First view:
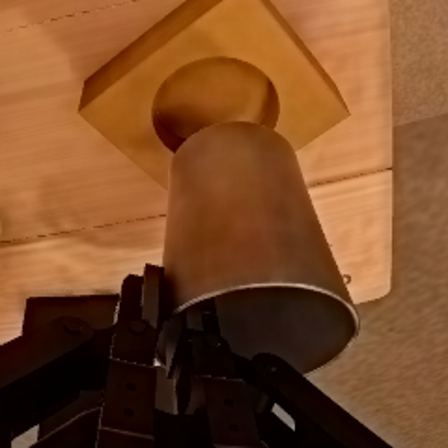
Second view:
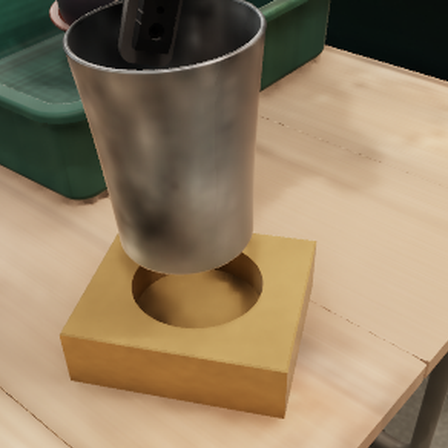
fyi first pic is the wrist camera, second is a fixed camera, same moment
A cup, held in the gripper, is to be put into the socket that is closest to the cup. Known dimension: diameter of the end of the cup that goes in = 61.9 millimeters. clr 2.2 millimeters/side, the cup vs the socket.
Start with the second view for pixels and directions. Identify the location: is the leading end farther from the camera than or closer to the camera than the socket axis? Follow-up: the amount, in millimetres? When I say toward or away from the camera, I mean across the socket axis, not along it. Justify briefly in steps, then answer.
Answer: The second view: leading end at (187, 234), socket at (197, 282)
The first view: leading end at (233, 169), socket at (216, 113)
Let g be the gap along the axis, d the offset away from the second view's camera, and s the offset to the right in the second view
s ≈ -3.4 mm
In the second view it looks 22.2 mm out along the axis: 0.75 g + 0.66 d = 22.2
In the first view it looks 27.4 mm out along the axis: 0.56 g - 0.55 d - 0.62 s = 27.4
Solving: g = 37.0 mm, d = -8.4 mm
Answer: 8.4 mm closer
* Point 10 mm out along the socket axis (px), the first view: (217, 124)
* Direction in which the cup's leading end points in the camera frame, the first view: [-0.11, -0.58, 0.81]
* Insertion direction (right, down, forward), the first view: [-0.13, -0.55, 0.83]
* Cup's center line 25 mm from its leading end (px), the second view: (181, 188)
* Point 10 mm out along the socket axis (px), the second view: (196, 267)
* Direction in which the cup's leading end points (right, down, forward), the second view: [0.07, 0.73, 0.68]
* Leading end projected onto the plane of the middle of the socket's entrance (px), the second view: (191, 293)
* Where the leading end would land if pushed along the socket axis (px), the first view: (225, 125)
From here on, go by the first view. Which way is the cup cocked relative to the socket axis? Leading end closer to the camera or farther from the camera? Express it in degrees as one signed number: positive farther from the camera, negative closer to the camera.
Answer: -2
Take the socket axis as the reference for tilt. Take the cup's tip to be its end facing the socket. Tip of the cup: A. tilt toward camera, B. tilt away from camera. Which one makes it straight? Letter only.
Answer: B
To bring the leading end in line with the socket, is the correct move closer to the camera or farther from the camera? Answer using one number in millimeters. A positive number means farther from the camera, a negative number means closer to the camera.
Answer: -8.2
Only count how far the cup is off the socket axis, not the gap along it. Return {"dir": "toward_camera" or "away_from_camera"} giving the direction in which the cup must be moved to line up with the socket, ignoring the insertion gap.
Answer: {"dir": "toward_camera"}
